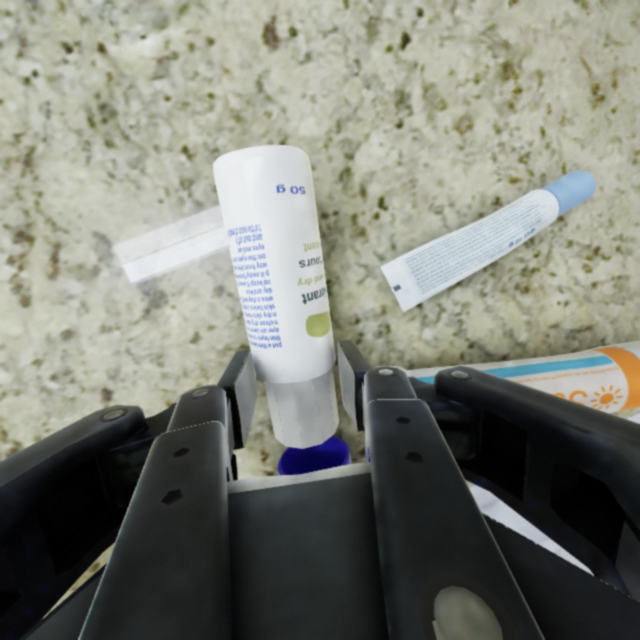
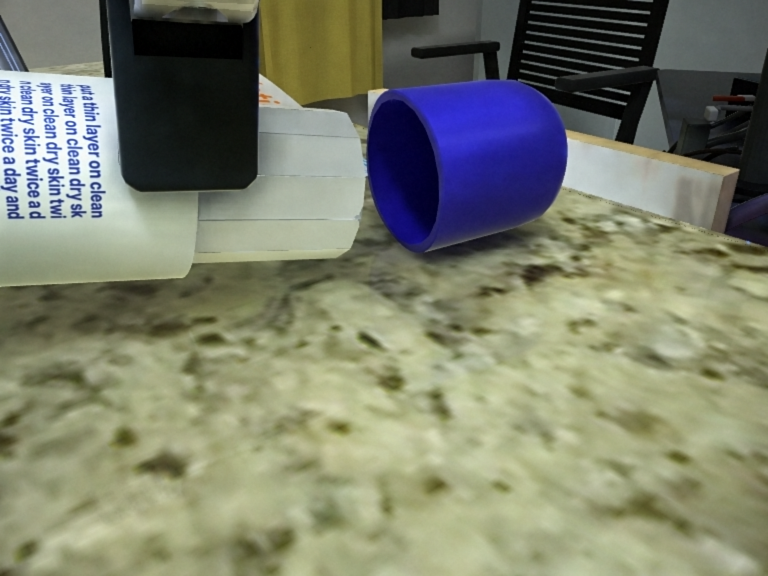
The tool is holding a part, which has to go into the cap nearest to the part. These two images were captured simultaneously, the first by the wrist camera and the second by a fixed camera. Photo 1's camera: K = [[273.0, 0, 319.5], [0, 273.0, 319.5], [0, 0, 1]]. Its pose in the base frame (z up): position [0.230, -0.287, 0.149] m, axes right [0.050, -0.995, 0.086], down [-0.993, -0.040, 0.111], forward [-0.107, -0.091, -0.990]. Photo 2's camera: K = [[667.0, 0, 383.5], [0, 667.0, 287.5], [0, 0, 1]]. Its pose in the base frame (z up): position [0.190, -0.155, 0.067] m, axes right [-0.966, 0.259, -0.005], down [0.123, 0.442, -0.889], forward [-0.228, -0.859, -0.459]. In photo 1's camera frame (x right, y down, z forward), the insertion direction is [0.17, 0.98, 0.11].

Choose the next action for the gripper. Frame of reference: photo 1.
Swing the part's tail end 10 degrees away from the camera, pivoting on its leading end. Shift the part 0.8 mm right and 0.5 mm away from the camera. Then slide it straight in.

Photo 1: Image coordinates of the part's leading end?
[306, 424]

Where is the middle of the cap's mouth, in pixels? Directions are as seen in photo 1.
[313, 455]

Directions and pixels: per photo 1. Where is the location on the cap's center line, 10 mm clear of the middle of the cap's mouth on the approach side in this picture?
[310, 437]

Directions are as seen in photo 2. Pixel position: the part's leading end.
[334, 184]

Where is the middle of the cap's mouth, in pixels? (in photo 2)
[400, 173]

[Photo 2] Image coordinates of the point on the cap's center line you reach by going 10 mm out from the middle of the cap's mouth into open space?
[362, 180]

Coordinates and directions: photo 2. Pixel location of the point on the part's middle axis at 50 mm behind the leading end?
[89, 181]

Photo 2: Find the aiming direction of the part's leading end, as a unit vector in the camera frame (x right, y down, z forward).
[0.89, -0.06, 0.46]

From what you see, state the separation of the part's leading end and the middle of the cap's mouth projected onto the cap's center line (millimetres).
17.4 mm

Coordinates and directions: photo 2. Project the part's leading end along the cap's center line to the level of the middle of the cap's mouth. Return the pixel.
[402, 172]

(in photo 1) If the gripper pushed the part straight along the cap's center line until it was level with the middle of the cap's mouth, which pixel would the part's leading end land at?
[312, 456]

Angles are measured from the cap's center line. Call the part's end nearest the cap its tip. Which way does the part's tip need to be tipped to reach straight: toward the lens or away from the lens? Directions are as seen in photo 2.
Toward the lens, by 2°.
